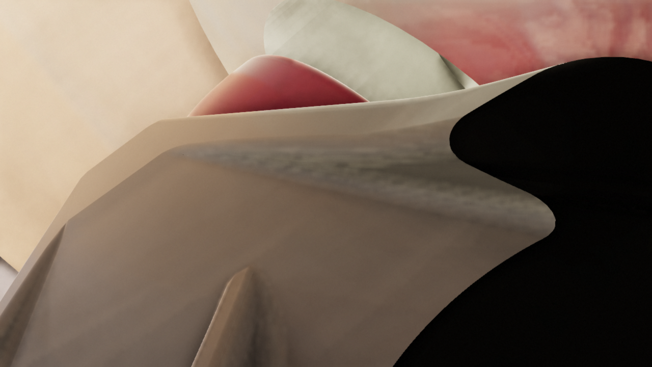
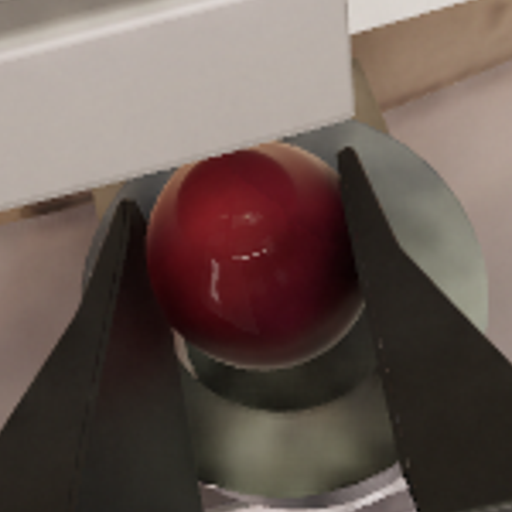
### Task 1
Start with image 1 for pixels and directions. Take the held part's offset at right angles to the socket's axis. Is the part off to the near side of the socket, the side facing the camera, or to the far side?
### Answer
far
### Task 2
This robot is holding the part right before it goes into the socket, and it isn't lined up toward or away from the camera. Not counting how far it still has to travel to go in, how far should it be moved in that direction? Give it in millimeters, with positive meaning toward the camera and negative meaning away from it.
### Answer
+5.4 mm
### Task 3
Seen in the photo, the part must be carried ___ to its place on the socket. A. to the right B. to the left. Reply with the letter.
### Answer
A
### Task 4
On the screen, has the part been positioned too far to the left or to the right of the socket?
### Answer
It has been positioned too far to the left.
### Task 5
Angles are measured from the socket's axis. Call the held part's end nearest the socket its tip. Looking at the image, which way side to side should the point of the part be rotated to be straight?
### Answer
Right
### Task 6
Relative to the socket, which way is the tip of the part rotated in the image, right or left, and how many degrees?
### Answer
Left, 2 degrees
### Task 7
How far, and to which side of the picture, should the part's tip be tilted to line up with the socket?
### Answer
2° to the right
